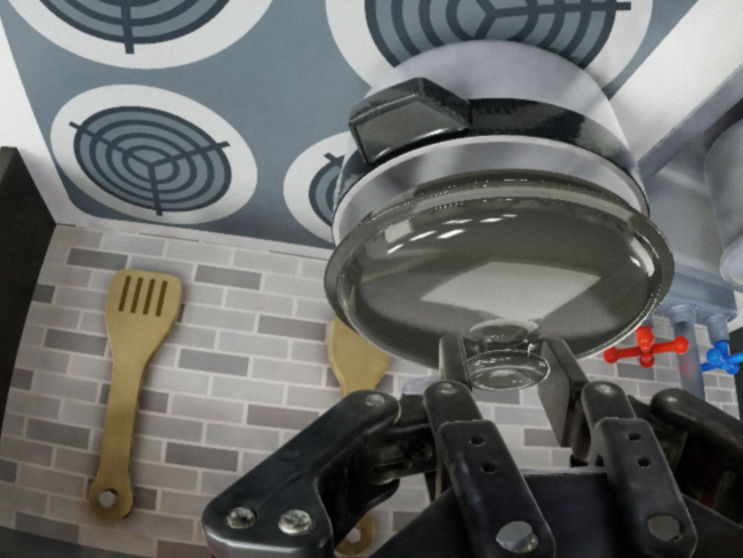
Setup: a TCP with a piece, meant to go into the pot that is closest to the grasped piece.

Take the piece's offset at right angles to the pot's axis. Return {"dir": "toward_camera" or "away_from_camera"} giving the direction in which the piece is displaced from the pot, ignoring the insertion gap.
{"dir": "toward_camera"}
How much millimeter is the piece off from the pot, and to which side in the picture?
2 mm to the right
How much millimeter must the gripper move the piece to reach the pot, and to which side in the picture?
2 mm to the left
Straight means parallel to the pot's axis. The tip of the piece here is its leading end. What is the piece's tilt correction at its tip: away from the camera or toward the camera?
The tip needs 4° toward the camera.
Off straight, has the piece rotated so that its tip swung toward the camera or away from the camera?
Away from the camera
